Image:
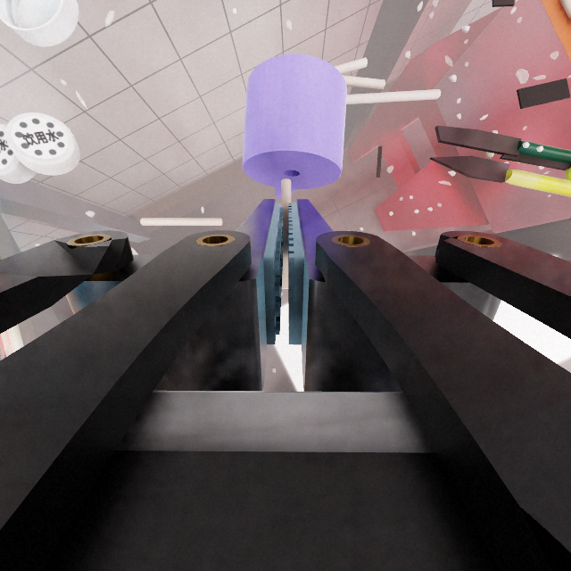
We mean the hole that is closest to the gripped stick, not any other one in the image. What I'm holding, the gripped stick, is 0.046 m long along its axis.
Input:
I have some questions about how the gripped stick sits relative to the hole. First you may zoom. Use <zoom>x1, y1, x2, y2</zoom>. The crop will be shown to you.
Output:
<zoom>210, 130, 350, 270</zoom>
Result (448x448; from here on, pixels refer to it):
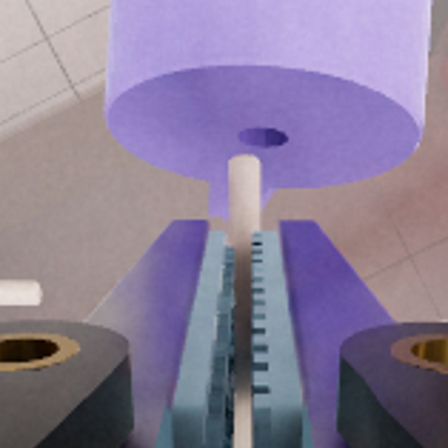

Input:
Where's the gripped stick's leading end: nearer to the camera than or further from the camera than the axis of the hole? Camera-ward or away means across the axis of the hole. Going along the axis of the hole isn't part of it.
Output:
nearer

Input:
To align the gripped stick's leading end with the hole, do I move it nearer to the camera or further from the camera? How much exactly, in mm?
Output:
further, 3.3 mm

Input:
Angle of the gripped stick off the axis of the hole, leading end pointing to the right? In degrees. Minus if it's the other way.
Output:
-3

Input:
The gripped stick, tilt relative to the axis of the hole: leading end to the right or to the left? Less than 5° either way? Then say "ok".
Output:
ok
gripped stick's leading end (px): (244, 158)
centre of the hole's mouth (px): (262, 137)
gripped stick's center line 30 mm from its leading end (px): (243, 386)
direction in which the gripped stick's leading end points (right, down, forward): [0.00, -1.00, 0.01]
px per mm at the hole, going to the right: 7.4
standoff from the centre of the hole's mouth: 4.1 mm
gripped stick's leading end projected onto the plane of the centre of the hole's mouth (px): (246, 126)
